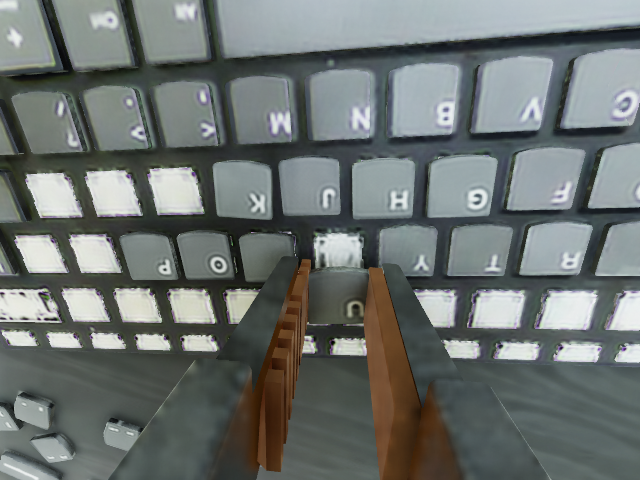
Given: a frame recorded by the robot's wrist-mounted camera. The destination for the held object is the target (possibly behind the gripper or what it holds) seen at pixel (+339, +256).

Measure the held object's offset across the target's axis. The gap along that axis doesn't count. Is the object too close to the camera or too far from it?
Too far

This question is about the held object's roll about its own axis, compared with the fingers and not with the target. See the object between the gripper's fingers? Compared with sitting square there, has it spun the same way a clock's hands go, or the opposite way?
It has spun the opposite way to a clock's hands, by 7°.
